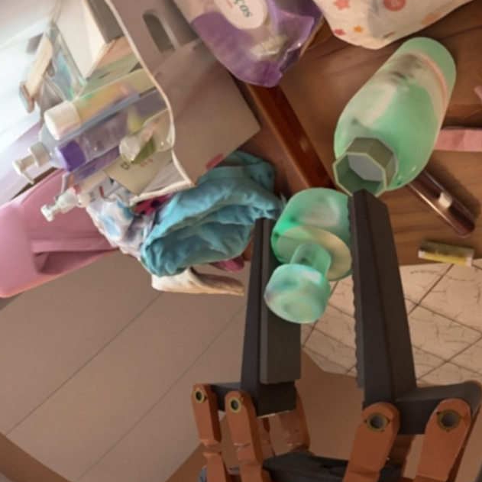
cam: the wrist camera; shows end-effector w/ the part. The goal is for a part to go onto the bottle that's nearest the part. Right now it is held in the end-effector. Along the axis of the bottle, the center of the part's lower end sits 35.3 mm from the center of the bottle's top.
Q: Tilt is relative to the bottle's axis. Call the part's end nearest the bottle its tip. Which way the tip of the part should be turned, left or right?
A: It should be turned to the right.
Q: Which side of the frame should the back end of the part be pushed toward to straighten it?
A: Left
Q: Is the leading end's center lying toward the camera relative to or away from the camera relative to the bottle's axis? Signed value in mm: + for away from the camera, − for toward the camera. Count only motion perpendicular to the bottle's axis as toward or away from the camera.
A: -2.1
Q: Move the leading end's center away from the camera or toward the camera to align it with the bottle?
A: Away
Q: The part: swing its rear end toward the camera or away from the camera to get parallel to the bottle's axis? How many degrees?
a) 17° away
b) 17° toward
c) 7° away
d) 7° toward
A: c
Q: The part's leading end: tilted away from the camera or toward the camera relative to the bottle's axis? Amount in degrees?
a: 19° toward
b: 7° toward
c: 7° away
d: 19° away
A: c
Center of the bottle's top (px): (359, 176)
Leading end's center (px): (326, 222)
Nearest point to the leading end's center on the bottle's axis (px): (325, 225)
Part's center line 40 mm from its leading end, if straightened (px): (269, 298)
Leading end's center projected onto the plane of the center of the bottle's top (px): (359, 172)
